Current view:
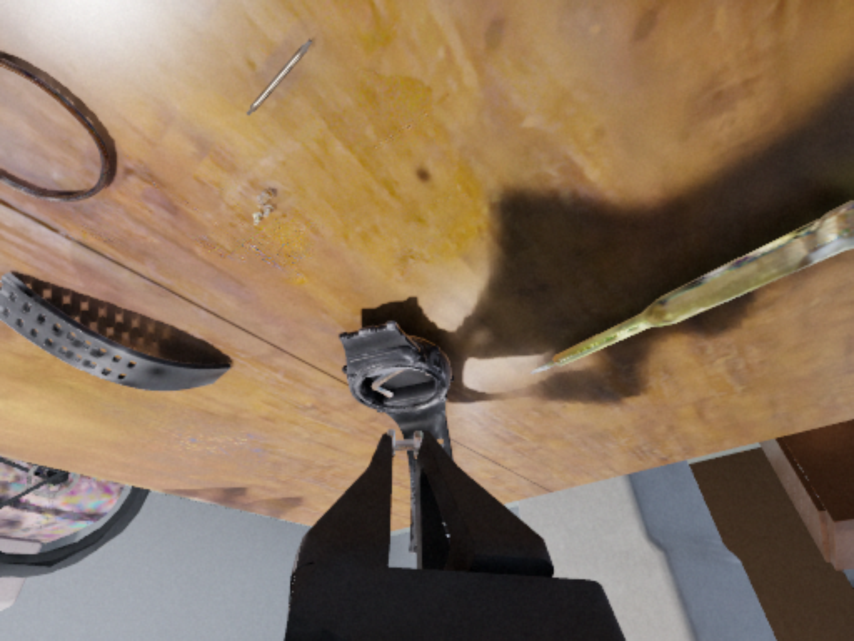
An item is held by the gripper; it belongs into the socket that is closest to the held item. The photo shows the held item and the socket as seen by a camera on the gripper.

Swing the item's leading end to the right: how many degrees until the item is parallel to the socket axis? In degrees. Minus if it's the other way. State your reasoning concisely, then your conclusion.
Leading end at (404, 439)
10 mm back along its center line: (404, 460)
If it were straight, that would be at (404, 463)
The difference has a component of 0.3 px to the left
At about 2.55 px/mm, that's 0.3 / 2.55 = 0.1 mm
Its rear end leans asin(0.1 / 10) = 1° that way, so its leading end points to the right
Answer: -1
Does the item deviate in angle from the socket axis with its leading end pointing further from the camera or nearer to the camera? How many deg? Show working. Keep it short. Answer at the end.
Leading end at (404, 439)
10 mm back along its center line: (404, 460)
If it were straight, that would be at (404, 463)
The difference has a component of 2.4 px nearer to the camera
At about 0.95 px/mm, that's 2.4 / 0.95 = 2.5 mm
Its rear end leans asin(2.5 / 10) = 14° that way, so its leading end points further from the camera
Answer: further, 14°
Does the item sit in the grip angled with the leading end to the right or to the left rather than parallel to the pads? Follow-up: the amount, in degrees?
Unclear from this view: probably between 19° left and 25° right. A closer look or another angle would help.
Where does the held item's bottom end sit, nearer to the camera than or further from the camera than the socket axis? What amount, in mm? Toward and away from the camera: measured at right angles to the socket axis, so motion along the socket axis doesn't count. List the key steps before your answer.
Leading end at (404, 439), socket at (399, 389)
Gap along the axis ≈ 26.0 mm
Pushed straight in, it lands at (404, 384)
Its miss has a component of 5.5 px nearer to the camera
Scale that way ≈ 1.13 px/mm
Offset = 5.5 / 1.13 = 4.9 mm
Answer: nearer, 4.9 mm
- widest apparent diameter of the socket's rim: 79 px
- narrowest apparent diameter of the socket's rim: 40 px
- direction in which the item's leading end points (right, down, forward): [-0.03, -0.58, 0.81]
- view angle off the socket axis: 60°
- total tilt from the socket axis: 15°
